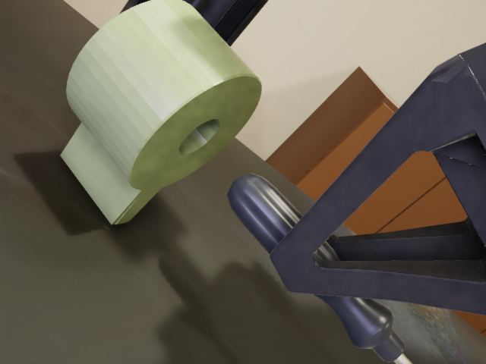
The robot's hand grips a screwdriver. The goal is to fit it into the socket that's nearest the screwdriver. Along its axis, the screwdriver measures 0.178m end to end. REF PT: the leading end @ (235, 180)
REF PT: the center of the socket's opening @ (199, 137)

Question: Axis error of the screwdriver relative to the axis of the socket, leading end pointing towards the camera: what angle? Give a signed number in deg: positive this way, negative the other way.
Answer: 4
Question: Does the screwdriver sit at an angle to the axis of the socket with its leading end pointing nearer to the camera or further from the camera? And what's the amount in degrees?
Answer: nearer, 4°
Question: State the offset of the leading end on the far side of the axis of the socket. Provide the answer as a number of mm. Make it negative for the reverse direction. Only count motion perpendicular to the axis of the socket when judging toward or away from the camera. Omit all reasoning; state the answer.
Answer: 5.3
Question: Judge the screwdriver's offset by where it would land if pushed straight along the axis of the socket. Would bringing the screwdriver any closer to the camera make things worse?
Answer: No
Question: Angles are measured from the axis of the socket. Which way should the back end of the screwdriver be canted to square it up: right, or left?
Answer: It should be canted left.
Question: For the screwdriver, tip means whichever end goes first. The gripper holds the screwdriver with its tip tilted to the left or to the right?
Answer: The tip is tilted to the left.
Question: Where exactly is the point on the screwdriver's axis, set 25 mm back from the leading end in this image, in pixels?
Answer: (283, 231)
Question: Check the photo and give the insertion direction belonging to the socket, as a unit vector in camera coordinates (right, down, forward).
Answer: [-0.63, -0.75, 0.21]
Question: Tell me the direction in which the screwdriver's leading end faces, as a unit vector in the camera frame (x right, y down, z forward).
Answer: [-0.67, -0.73, 0.13]
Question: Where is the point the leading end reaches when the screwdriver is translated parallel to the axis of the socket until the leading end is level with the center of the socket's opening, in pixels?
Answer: (202, 141)
